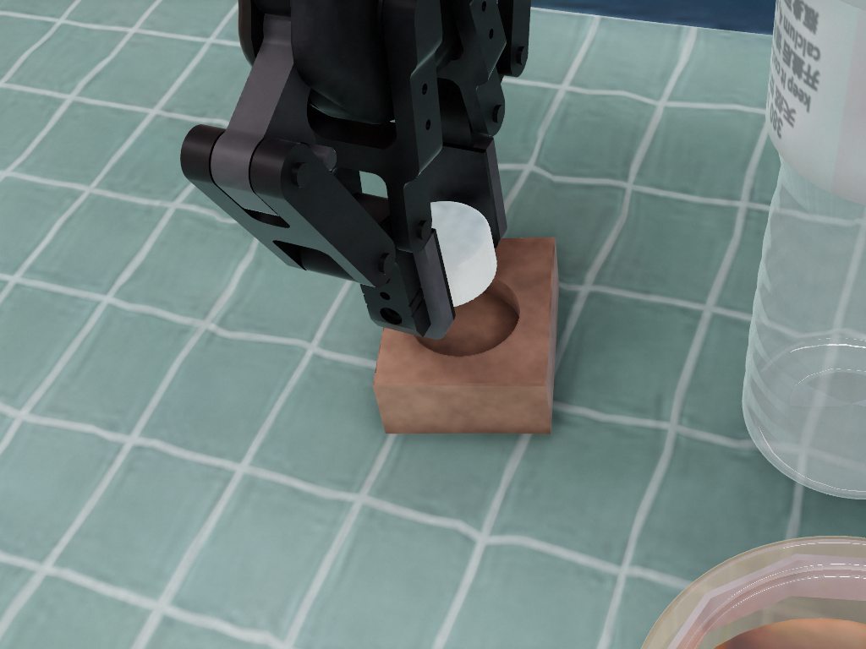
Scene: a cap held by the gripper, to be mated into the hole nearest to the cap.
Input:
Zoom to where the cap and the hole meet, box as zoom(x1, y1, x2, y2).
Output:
zoom(340, 150, 570, 380)
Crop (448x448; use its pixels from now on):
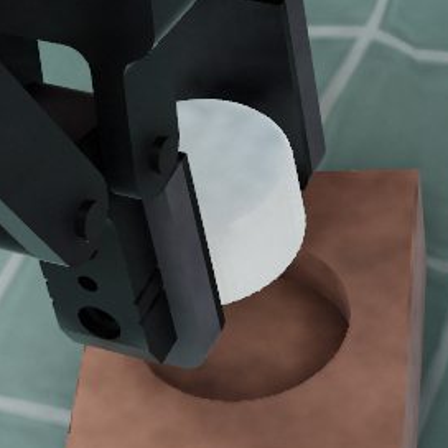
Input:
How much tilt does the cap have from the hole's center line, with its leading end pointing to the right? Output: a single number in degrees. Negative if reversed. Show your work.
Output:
Leading end at (202, 234)
10 mm back along its center line: (191, 185)
If it were straight, that would be at (193, 185)
The difference has a component of 2.0 px to the left
At about 7.01 px/mm, that's 2.0 / 7.01 = 0.3 mm
Its top leans asin(0.3 / 10) = 2° that way, so its leading end points to the right
Answer: 2
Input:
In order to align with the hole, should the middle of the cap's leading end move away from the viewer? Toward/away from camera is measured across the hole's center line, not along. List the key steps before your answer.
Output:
Leading end at (202, 234), hole at (241, 318)
Gap along the axis ≈ 16.4 mm
Pushed straight in, it lands at (215, 309)
Its miss has a component of 12.9 px away from the viewer
Scale that way ≈ 4.86 px/mm
Offset = 12.9 / 4.86 = 2.7 mm
Answer: no
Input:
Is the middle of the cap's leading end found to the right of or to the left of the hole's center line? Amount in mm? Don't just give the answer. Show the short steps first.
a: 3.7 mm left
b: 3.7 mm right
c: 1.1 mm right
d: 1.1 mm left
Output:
Leading end at (202, 234), hole at (241, 318)
Gap along the axis ≈ 16.4 mm
Pushed straight in, it lands at (215, 309)
Its miss has a component of 24.4 px to the left
Scale that way ≈ 6.64 px/mm
Offset = 24.4 / 6.64 = 3.7 mm
Answer: a
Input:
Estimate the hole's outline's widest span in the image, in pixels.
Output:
216
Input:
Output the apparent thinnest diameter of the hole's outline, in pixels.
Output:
158
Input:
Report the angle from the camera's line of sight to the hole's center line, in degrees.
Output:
43
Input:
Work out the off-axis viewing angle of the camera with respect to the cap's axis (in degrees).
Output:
46
